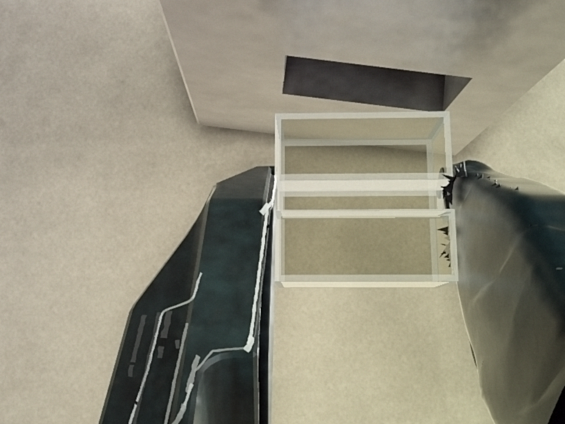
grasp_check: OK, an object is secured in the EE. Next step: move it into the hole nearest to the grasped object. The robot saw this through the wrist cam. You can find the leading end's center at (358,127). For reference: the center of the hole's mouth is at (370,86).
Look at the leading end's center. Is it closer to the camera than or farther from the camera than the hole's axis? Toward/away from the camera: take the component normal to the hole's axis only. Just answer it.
Farther
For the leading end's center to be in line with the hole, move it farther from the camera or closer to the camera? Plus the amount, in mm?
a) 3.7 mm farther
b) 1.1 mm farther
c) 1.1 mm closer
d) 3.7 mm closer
d
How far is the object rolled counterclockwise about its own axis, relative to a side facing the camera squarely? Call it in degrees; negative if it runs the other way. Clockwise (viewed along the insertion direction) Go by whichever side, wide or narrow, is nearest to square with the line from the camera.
-5
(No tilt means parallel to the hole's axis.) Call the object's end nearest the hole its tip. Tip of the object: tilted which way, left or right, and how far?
6° to the left
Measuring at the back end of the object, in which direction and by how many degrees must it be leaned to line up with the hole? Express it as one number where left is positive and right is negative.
+6°
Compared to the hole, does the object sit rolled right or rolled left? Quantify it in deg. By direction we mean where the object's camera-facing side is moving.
4° left
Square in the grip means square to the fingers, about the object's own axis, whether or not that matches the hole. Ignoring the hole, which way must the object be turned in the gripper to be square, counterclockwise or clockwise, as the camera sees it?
It must be turned clockwise in the gripper.
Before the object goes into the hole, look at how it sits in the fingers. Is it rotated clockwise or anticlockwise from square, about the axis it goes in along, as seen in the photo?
It's rotated anticlockwise from square.
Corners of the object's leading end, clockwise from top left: (275,113), (449,111), (431,139), (279,141)
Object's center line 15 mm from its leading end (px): (360,209)
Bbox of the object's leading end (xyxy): [275, 111, 449, 141]
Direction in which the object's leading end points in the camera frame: [0.00, -0.98, 0.19]
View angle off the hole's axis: 67°
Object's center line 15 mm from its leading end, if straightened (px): (350,209)
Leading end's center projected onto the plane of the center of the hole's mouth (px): (361,94)
